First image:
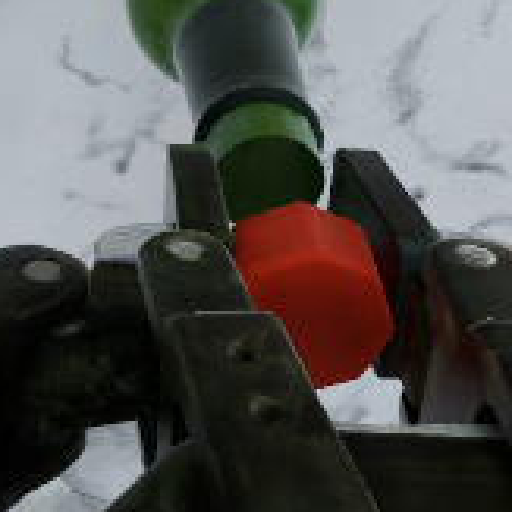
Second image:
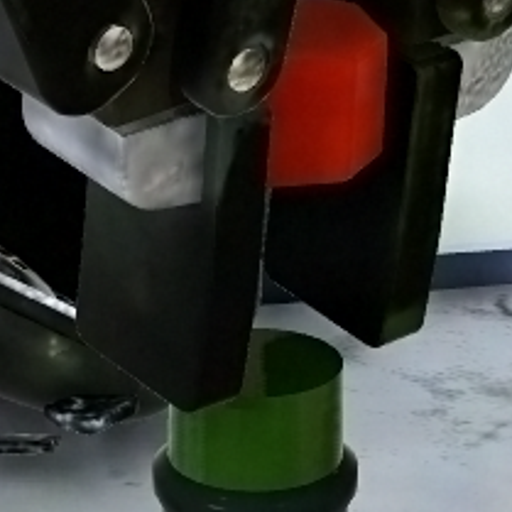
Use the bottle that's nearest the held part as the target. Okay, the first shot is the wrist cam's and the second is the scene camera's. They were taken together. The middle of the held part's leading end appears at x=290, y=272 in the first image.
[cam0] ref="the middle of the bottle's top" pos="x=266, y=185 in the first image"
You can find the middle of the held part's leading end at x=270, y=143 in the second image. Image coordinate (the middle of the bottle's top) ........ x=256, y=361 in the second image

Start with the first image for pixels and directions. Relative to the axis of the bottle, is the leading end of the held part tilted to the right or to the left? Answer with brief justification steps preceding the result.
Leading end at x=290, y=272
10 mm back along its center line: x=302, y=311
If it were straight, that would be at x=301, y=317
The difference has a component of 2.5 px to the right
At about 7.26 px/mm, that's 2.5 / 7.26 = 0.3 mm
Its back end leans asin(0.3 / 10) = 2° that way, so its leading end points to the left
So: left
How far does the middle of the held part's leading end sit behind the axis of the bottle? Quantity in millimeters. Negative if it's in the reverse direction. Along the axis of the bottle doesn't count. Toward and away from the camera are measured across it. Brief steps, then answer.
The first image: leading end at x=290, y=272, bottle at x=266, y=185
The second image: leading end at x=270, y=143, bottle at x=256, y=361
Let g be the gap along the axis, d the offset away from the first image's camera, and s the offset to the right in the first image
s ≈ 0.3 mm
In the first image it looks 13.6 mm out along the axis: 0.57 g + 0.82 d = 13.6
In the second image it looks 24.3 mm out along the axis: 0.92 g + 0.2 d - 0.34 s = 24.3
Solving: g = 27.0 mm, d = -2.2 mm
So: -2.2
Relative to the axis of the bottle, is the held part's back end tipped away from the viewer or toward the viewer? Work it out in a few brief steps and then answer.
If it were straight, the held part would be seen about 40° from end-on
It's seen about 34° from end-on
Its back end leans 40 - 34 = 6° toward the viewer, so its leading end points away from the viewer
So: toward
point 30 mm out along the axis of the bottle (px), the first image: x=294, y=296
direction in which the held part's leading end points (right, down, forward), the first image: [0.07, -0.45, 0.89]
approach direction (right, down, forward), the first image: [0.07, -0.54, 0.84]
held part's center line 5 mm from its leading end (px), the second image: x=273, y=102
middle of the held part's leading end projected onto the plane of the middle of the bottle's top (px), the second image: x=270, y=366
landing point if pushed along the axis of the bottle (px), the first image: x=266, y=175
